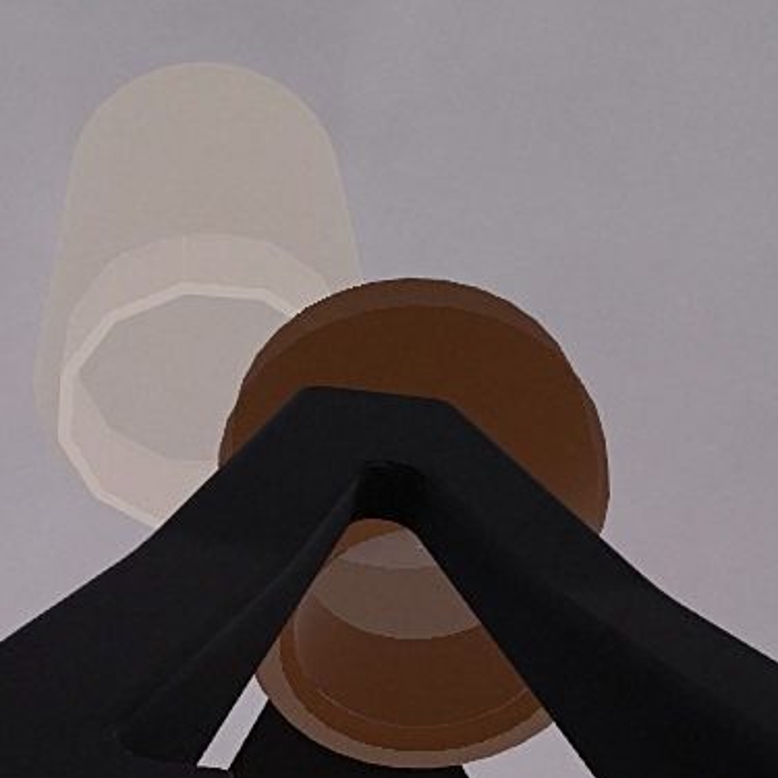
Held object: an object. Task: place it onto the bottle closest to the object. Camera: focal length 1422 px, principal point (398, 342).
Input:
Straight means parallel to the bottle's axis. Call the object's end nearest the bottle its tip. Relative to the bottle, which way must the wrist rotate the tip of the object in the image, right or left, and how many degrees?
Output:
Left, 5 degrees
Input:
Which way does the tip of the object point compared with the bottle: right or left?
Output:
Right
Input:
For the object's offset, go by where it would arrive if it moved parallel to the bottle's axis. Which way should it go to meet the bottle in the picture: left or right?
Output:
Left
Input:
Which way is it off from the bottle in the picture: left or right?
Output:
Right
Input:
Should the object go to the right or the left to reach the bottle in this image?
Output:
The left
